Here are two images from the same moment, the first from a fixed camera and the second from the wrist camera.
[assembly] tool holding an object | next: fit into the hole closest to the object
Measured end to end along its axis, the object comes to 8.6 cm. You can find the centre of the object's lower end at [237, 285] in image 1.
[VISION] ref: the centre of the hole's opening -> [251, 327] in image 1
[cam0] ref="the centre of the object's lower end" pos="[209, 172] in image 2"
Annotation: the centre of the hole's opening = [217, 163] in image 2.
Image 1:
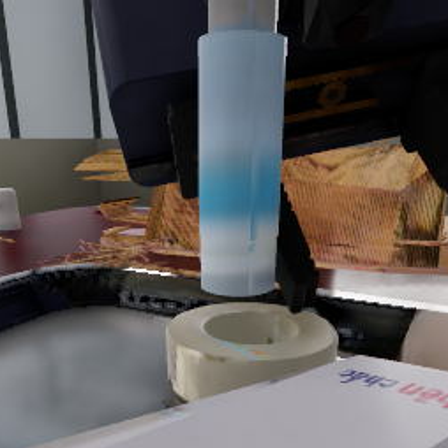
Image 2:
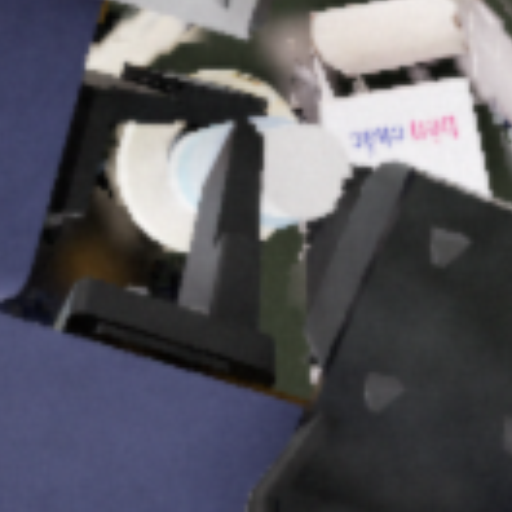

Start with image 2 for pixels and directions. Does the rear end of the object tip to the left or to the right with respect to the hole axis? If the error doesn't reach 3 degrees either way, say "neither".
neither
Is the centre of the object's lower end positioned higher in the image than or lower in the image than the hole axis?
lower
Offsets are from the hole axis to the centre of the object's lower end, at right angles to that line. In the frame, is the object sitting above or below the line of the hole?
Below
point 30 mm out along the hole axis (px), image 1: [253, 223]
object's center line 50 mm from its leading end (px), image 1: [241, 96]
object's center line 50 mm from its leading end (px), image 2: [256, 171]
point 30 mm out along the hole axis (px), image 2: [243, 162]
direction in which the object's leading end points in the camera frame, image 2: [-0.29, -0.01, 0.96]
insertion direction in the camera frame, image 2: [-0.29, -0.02, 0.96]
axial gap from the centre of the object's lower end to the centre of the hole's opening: 11.6 mm
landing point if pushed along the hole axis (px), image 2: [200, 172]
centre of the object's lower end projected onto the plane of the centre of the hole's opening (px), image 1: [237, 323]
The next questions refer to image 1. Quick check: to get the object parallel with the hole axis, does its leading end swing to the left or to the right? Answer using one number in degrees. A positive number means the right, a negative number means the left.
0.4
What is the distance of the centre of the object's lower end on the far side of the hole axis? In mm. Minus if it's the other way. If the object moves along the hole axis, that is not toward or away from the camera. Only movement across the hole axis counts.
3.0
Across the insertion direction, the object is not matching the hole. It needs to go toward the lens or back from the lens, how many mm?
Toward the lens, 3.0 mm.
